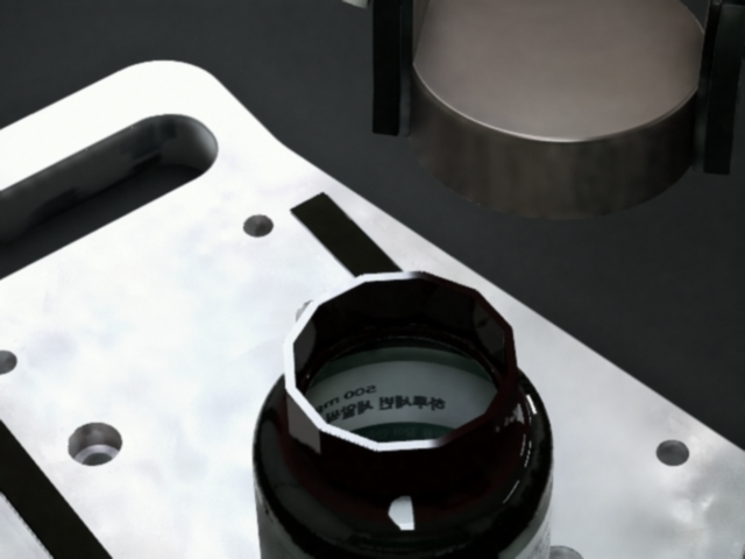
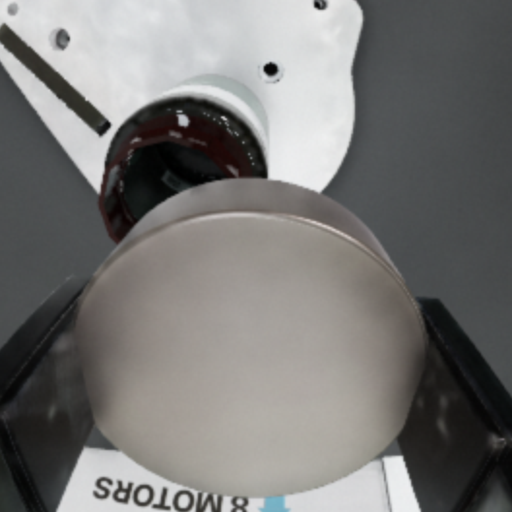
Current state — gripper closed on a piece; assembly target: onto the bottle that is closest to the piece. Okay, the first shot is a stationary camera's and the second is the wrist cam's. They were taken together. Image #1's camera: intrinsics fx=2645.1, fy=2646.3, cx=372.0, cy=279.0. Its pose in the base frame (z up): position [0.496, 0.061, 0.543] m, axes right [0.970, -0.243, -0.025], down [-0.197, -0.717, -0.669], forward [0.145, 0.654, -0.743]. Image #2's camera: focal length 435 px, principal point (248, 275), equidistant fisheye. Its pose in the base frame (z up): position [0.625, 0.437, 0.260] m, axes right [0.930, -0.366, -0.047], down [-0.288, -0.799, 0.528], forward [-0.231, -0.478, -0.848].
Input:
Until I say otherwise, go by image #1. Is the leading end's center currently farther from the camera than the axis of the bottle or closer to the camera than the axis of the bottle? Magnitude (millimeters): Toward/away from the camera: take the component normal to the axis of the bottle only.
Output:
2 mm farther
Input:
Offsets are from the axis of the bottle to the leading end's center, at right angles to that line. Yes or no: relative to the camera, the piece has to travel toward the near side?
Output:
Yes
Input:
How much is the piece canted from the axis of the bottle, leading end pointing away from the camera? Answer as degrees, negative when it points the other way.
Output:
-6
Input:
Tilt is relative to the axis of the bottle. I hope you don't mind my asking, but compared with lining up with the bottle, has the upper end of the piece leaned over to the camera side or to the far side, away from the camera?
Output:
Far side
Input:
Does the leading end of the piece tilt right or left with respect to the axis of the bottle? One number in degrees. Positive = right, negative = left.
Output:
-1
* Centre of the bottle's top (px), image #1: (400, 358)
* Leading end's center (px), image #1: (553, 124)
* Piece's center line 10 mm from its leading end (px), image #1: (555, 81)
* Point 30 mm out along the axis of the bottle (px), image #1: (397, 258)
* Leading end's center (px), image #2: (250, 326)
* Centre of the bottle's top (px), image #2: (168, 208)
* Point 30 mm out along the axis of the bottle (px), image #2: (144, 253)
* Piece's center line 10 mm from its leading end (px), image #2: (248, 359)
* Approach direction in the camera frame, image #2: [0.05, -0.53, 0.85]
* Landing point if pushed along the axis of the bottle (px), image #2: (259, 194)
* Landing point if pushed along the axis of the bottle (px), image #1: (545, 351)
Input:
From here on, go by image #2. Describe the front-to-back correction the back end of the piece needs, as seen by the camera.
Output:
Leaning away from the camera
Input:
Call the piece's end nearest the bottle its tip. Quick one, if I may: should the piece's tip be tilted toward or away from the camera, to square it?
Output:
Toward
